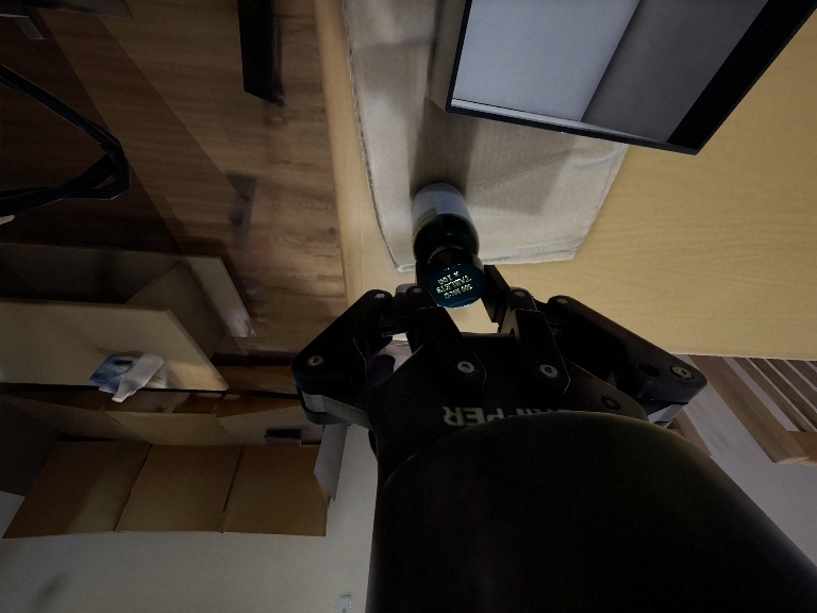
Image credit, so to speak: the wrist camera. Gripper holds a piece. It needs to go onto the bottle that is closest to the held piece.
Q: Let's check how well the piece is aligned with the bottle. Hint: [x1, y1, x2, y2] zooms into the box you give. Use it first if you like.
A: [400, 220, 510, 330]
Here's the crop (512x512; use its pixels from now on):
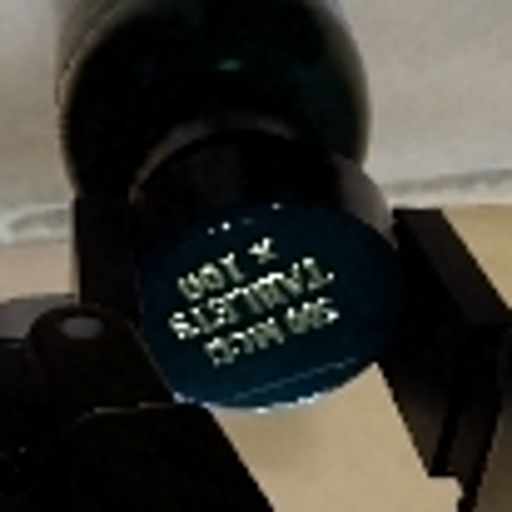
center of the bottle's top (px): (233, 224)

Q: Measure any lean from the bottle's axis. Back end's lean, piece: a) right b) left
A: b

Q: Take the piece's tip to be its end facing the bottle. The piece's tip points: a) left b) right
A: b
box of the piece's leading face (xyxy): [112, 136, 392, 348]

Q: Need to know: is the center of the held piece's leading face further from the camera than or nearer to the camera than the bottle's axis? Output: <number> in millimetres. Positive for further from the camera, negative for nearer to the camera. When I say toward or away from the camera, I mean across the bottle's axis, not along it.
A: +3.4
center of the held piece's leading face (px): (250, 251)
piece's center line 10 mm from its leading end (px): (257, 299)
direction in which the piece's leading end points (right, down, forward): [0.03, -0.75, 0.66]
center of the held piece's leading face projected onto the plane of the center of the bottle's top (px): (248, 240)
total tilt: 6 degrees
